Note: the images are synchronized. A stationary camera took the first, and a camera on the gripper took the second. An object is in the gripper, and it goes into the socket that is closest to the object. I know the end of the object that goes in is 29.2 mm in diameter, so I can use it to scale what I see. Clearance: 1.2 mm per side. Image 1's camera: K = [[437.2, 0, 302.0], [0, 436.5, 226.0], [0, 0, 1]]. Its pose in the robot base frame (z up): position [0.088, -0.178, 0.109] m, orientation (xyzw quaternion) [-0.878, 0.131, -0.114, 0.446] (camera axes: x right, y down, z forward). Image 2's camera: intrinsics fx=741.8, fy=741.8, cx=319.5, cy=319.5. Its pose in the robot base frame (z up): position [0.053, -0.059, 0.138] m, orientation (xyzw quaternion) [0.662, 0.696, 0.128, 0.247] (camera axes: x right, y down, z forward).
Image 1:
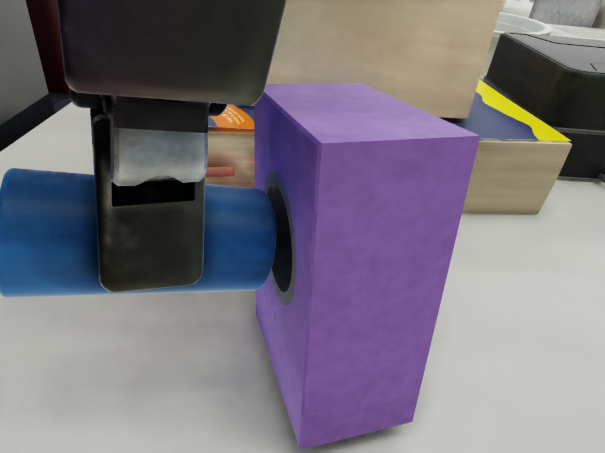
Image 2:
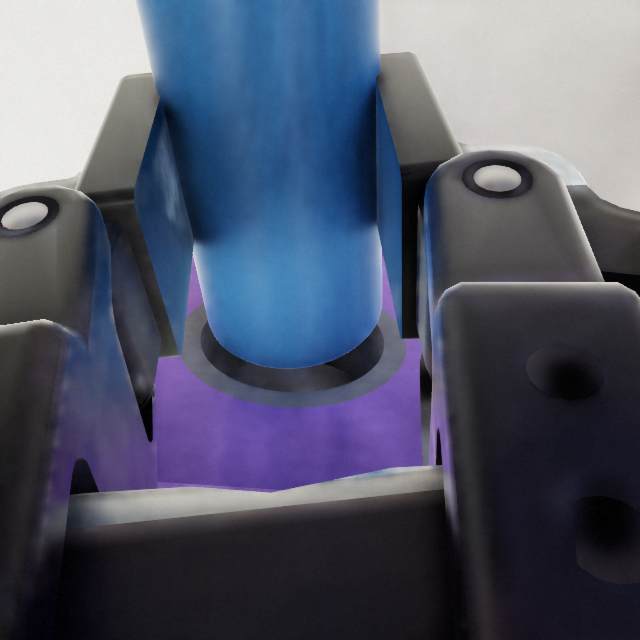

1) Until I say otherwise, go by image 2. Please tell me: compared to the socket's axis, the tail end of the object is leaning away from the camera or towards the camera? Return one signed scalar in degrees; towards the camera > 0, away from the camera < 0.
12
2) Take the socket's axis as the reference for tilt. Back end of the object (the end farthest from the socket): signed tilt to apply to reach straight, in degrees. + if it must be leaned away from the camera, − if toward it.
12°
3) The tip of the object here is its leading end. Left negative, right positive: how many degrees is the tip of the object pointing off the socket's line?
7°
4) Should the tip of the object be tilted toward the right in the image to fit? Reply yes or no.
no
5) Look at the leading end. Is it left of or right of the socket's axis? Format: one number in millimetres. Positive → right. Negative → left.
0.2
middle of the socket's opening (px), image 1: [277, 238]
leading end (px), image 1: [257, 239]
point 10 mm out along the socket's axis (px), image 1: [243, 241]
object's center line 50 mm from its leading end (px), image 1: [57, 233]
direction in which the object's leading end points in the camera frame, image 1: [0.89, 0.04, 0.46]
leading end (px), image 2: [295, 308]
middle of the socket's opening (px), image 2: [292, 336]
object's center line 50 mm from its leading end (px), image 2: [260, 4]
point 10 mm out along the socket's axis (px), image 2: [294, 285]
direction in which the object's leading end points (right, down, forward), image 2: [0.06, 0.73, 0.68]
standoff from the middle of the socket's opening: 5.9 mm
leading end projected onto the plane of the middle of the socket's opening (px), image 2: [294, 337]
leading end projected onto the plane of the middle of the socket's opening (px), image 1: [277, 237]
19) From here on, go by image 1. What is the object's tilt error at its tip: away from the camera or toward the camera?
The tip is off by 11° away from the camera.
